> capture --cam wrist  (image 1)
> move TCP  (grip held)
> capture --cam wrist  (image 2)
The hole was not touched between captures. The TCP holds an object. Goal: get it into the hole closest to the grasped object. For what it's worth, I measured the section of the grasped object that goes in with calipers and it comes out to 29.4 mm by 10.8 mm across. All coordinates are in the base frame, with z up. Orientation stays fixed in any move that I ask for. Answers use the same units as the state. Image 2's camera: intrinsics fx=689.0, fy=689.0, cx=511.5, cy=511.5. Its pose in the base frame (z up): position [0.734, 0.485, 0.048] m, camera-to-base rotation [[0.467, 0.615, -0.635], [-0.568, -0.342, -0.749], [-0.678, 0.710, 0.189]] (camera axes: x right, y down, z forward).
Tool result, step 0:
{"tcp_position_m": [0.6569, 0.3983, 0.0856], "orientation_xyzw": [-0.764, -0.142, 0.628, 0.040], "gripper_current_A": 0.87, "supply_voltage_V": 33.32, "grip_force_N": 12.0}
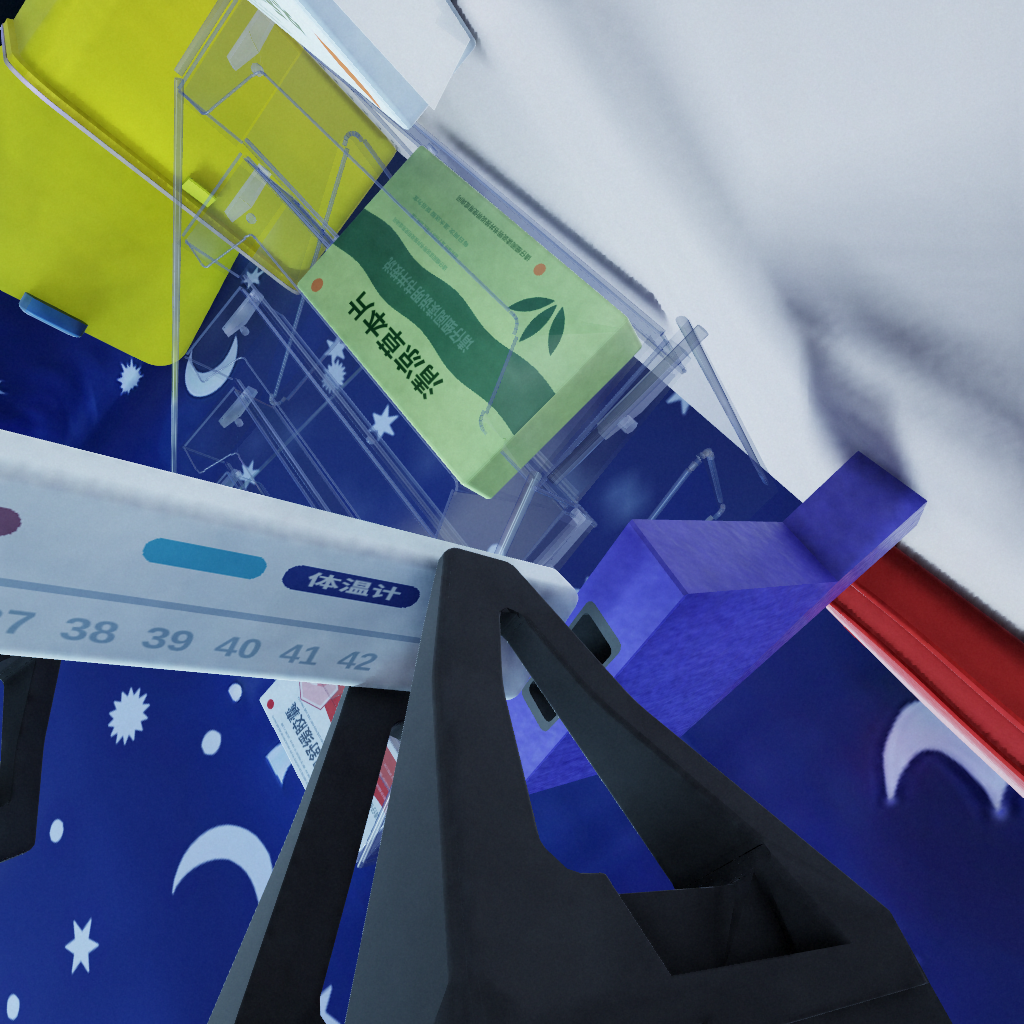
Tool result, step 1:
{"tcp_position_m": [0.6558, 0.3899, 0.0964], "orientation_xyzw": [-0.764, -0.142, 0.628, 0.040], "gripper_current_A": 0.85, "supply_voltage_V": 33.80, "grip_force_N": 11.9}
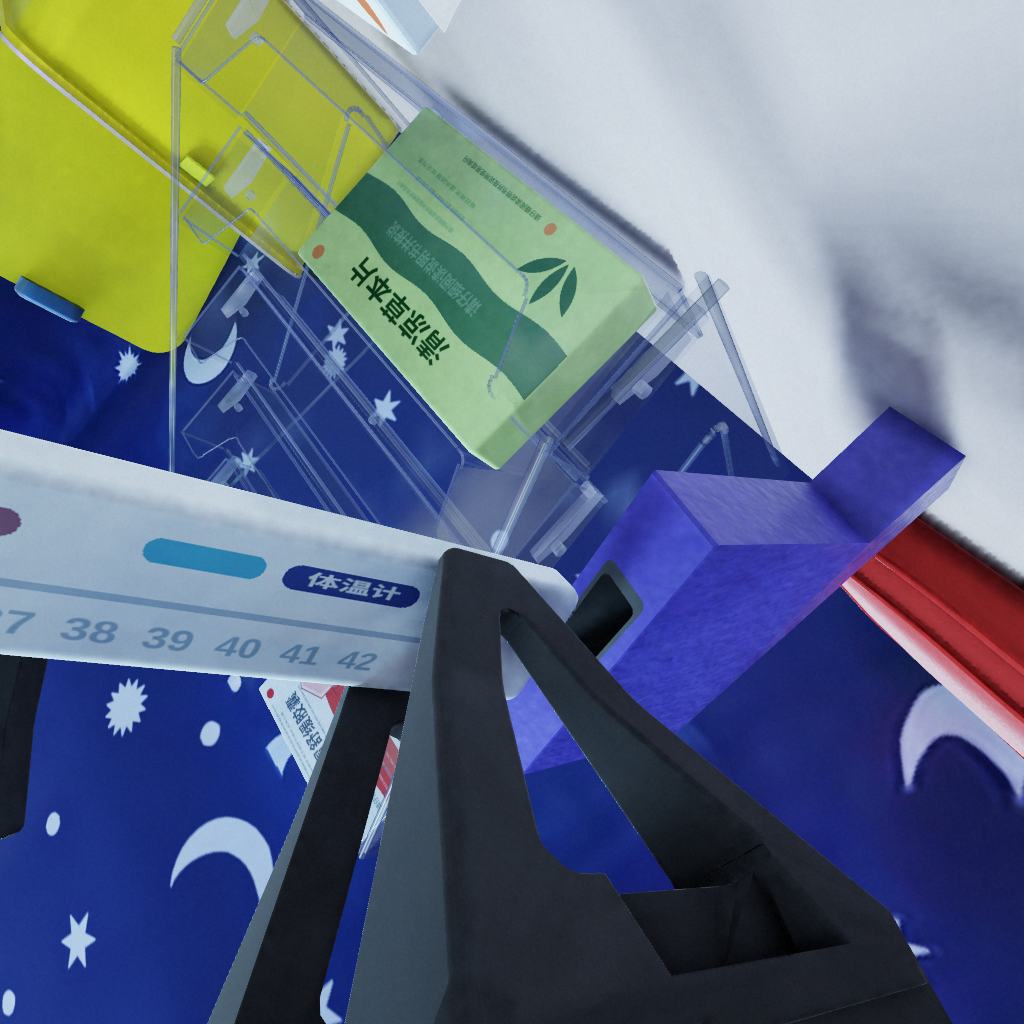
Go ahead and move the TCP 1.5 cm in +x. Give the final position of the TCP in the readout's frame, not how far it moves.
[0.6708, 0.3899, 0.0964]
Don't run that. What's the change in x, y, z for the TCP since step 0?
[-0.0011, -0.0084, 0.0108]
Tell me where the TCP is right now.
[0.6558, 0.3899, 0.0964]
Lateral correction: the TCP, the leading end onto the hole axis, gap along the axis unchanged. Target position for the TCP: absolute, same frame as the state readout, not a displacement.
[0.6577, 0.3903, 0.0955]
